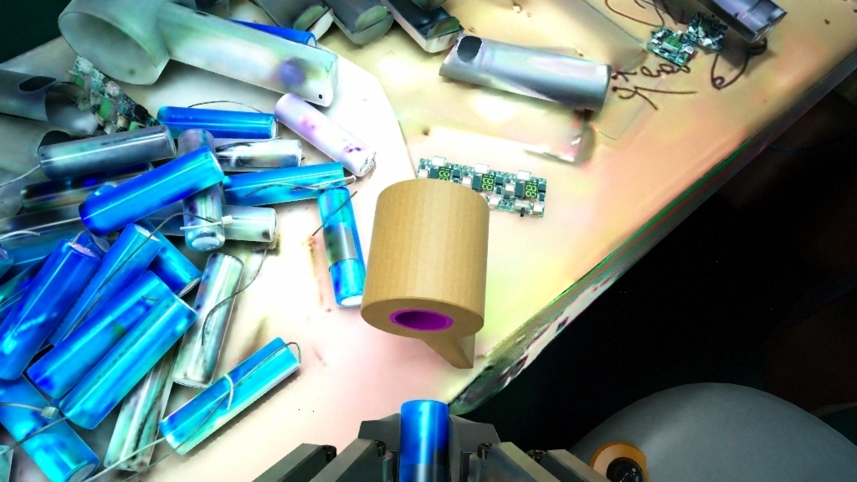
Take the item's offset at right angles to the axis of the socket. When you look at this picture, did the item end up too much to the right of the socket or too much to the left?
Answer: right
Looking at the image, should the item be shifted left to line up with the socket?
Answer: Yes
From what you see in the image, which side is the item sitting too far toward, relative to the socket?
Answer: The right
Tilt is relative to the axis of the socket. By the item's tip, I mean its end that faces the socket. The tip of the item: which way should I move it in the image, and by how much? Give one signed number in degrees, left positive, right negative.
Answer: -4°
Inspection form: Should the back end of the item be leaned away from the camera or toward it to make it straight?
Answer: The back end should be leaned 3° away from the camera.
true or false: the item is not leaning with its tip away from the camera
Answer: false
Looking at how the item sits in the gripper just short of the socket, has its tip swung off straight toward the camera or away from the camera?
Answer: Its tip has swung 3° away from the camera.
